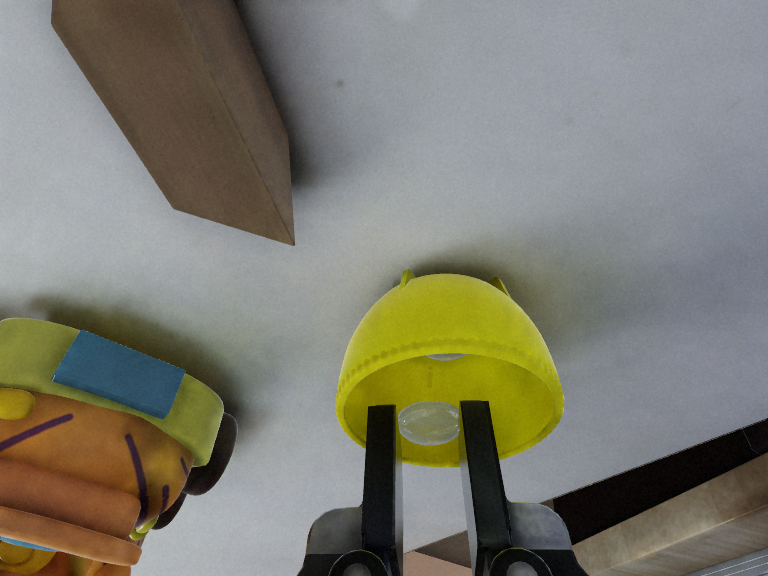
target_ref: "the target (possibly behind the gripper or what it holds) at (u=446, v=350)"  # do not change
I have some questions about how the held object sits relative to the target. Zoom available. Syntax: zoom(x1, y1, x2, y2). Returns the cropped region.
zoom(370, 290, 540, 460)
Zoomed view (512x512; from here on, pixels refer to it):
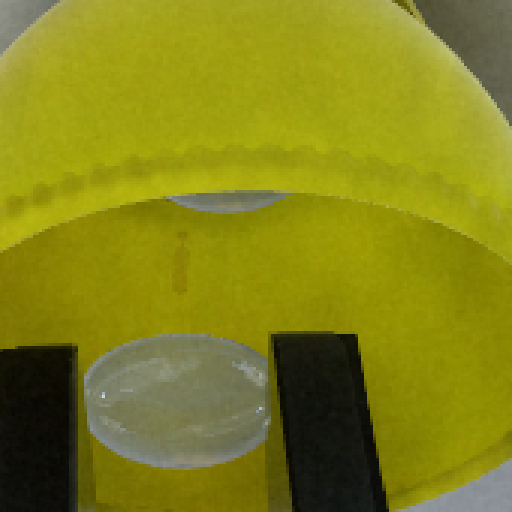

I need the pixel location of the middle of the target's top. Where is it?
(230, 180)

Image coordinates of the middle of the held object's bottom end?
(181, 373)

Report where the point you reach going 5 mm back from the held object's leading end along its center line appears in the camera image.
(184, 424)

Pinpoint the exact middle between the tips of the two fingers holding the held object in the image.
(181, 405)

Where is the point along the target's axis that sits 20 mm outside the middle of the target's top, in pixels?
(243, 358)

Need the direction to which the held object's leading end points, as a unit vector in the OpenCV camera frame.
[0.02, -0.78, 0.63]

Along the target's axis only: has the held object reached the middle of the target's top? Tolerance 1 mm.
no

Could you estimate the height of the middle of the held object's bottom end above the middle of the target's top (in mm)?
18.9

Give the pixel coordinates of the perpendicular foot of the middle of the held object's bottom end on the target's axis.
(242, 347)

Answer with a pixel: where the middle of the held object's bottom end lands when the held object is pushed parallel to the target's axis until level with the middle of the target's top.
(174, 207)

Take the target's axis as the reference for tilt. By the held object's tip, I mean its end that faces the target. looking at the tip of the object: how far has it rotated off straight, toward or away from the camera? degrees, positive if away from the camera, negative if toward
-6°

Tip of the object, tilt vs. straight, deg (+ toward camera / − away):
6°

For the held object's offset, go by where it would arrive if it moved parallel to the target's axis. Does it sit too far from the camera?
Yes.

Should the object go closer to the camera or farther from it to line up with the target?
Closer

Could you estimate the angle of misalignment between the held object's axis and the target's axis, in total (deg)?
6
